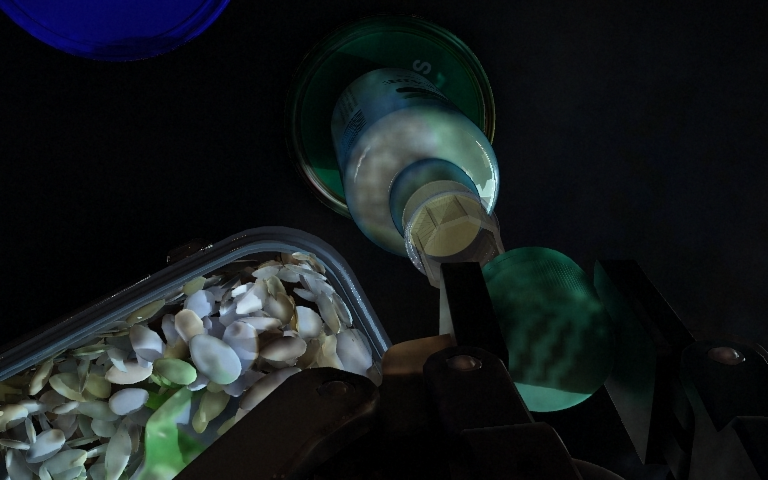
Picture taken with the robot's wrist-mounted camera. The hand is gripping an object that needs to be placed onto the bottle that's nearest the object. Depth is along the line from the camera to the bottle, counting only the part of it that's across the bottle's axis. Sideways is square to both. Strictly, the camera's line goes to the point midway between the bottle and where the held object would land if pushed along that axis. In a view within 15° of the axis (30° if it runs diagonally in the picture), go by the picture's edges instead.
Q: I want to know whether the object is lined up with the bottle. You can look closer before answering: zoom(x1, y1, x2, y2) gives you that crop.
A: zoom(390, 110, 650, 370)
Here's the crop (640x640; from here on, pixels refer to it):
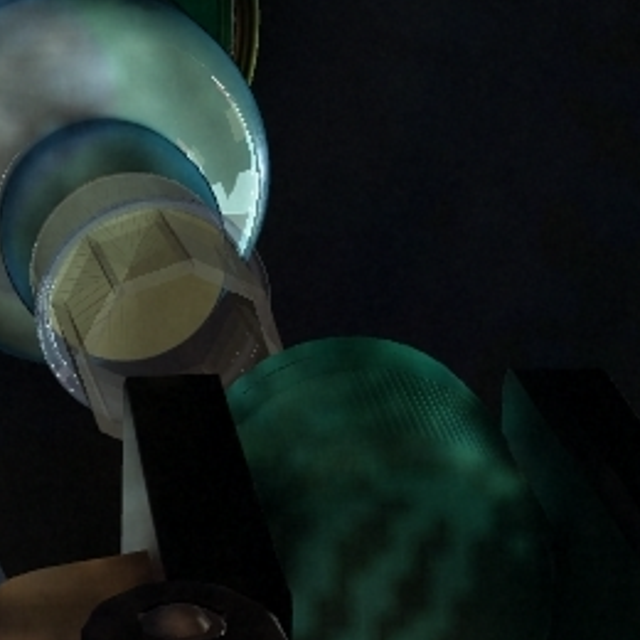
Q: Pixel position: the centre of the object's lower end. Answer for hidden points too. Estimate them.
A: [340, 477]
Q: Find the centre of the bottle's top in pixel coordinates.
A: [181, 361]
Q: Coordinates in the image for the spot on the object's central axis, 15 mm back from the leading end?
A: [376, 563]
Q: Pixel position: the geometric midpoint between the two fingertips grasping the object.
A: [350, 485]
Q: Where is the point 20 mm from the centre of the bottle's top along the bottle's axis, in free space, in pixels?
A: [225, 438]
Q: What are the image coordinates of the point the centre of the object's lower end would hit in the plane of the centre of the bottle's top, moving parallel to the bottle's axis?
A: [246, 336]
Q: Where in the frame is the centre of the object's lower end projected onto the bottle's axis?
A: [263, 507]
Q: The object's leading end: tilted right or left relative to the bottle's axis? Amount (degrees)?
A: right, 5.1 degrees
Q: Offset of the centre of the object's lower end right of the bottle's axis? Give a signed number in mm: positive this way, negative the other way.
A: 6.6
